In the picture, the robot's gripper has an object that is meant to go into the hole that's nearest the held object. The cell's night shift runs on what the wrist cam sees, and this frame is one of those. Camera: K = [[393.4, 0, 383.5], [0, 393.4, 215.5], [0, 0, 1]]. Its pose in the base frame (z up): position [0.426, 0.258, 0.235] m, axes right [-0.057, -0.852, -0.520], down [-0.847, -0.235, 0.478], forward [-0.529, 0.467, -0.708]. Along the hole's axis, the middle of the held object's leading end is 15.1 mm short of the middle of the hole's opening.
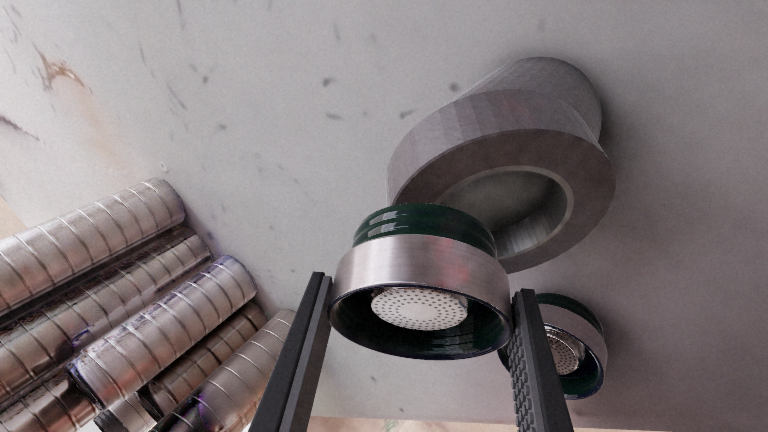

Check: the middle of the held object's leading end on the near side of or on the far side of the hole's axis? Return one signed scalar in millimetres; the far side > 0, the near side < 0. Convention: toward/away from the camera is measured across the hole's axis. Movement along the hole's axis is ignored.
-12

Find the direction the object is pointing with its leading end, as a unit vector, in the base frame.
[0.34, 0.36, -0.87]

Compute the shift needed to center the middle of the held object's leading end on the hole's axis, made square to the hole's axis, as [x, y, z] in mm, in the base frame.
[-3.5, -29.9, -20.7]

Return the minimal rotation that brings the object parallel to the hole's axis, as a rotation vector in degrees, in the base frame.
[9, 1, 4]

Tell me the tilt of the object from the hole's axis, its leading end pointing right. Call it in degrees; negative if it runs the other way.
10

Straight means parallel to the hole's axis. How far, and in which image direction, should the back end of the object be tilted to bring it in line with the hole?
10° to the right
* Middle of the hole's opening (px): (497,219)
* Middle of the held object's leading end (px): (423,246)
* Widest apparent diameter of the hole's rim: 139 px
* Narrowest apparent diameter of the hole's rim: 82 px
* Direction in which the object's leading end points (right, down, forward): [0.12, -0.79, 0.61]
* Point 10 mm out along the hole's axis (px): (503,237)
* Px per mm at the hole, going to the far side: 1.3
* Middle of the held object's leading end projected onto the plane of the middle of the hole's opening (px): (419,219)
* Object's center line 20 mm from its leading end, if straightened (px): (428,287)
